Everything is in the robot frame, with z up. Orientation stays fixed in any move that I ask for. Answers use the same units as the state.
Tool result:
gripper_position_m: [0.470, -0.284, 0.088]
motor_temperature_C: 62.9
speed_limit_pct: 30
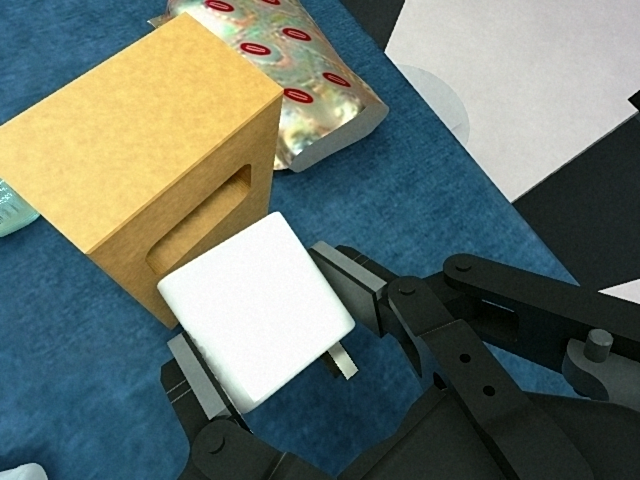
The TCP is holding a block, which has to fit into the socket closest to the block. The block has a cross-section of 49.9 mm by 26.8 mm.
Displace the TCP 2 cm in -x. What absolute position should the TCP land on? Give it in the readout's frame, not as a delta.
[0.450, -0.284, 0.088]
